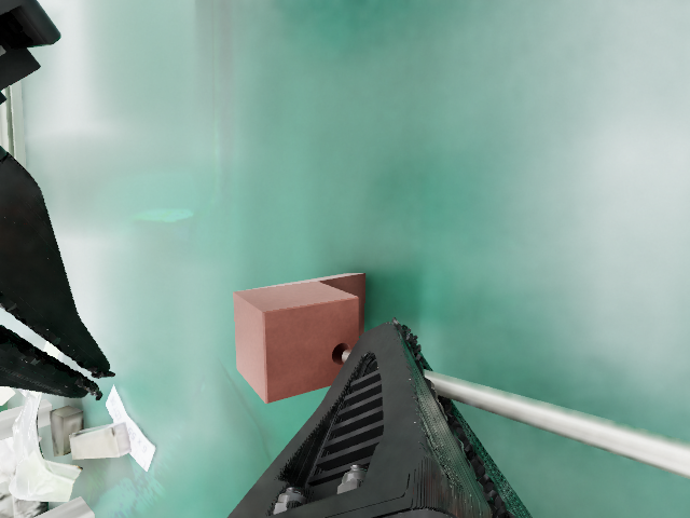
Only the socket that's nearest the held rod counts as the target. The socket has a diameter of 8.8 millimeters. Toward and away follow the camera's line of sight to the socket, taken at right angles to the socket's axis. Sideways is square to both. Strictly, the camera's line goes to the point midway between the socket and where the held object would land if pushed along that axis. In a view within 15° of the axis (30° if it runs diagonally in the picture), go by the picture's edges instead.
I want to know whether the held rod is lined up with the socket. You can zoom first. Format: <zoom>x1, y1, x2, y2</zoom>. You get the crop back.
<zoom>300, 300, 410, 410</zoom>
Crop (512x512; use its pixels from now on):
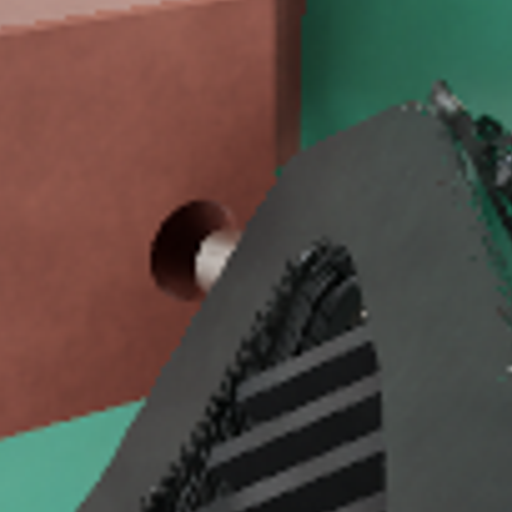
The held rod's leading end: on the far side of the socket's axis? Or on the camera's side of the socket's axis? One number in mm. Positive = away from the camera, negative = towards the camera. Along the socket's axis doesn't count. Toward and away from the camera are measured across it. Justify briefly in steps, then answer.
Leading end at (222, 262), socket at (195, 250)
Gap along the axis ≈ 1.6 mm
Pushed straight in, it lands at (212, 256)
Its miss has a component of 17.7 px away from the camera
Scale that way ≈ 9.43 px/mm
Offset = 17.7 / 9.43 = 1.9 mm
=> +1.9
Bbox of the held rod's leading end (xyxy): [192, 226, 252, 298]
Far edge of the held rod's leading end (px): (247, 278)
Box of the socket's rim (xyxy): [150, 198, 239, 301]
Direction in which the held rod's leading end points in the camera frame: [-0.53, 0.04, 0.85]
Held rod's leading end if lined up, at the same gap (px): (205, 256)
